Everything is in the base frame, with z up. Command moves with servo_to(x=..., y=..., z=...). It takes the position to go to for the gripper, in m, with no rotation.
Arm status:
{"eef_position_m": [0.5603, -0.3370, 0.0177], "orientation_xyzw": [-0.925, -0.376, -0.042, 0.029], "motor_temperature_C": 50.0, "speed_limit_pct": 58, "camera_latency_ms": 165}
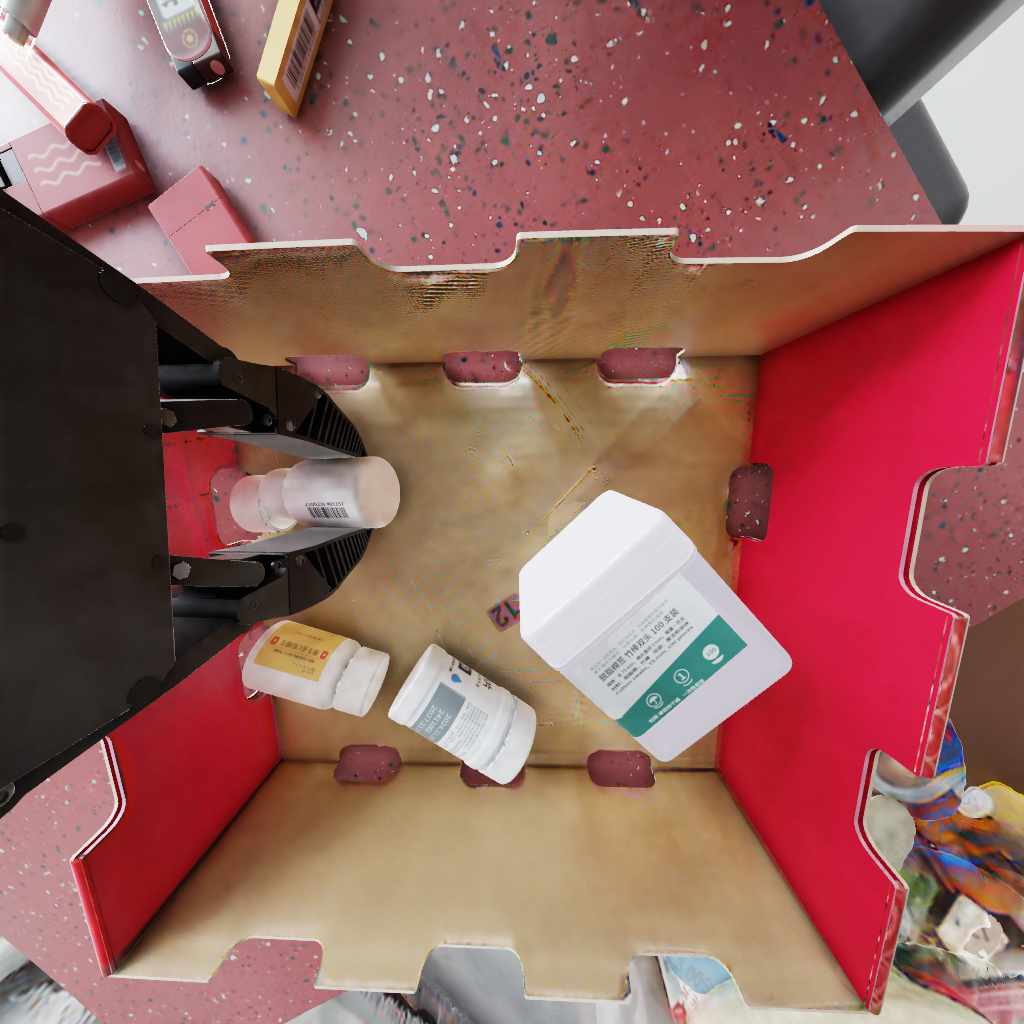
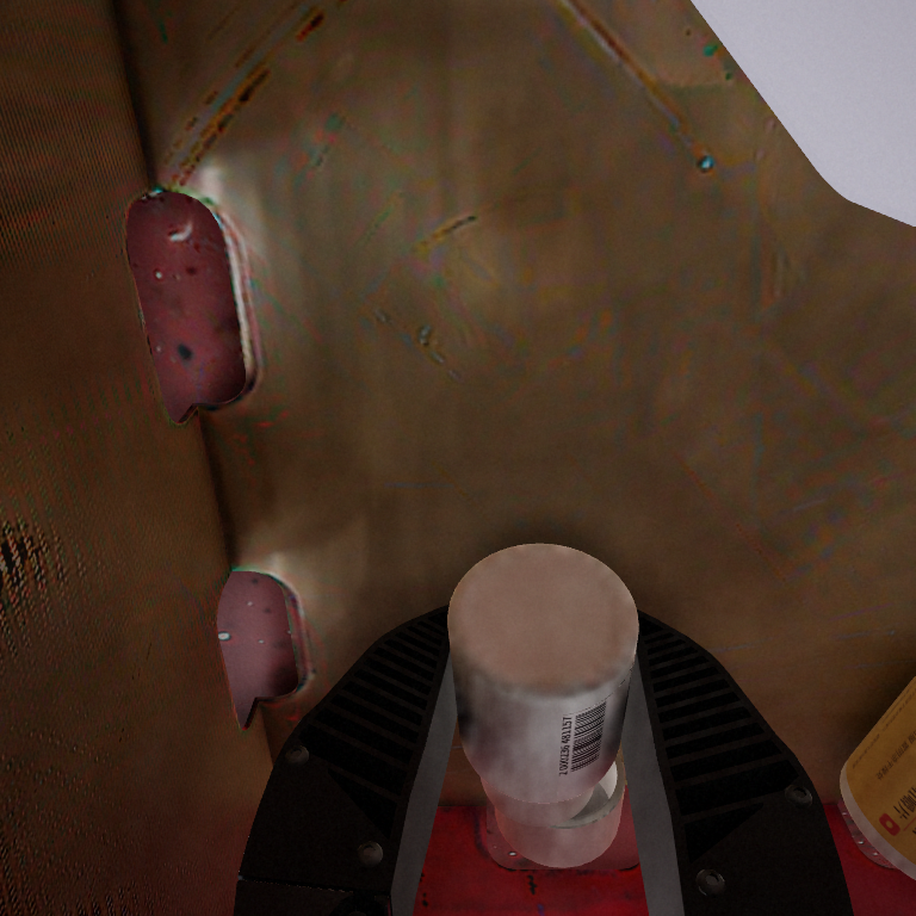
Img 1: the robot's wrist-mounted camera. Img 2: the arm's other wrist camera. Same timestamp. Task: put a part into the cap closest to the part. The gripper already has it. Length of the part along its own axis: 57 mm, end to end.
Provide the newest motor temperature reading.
50.0 C
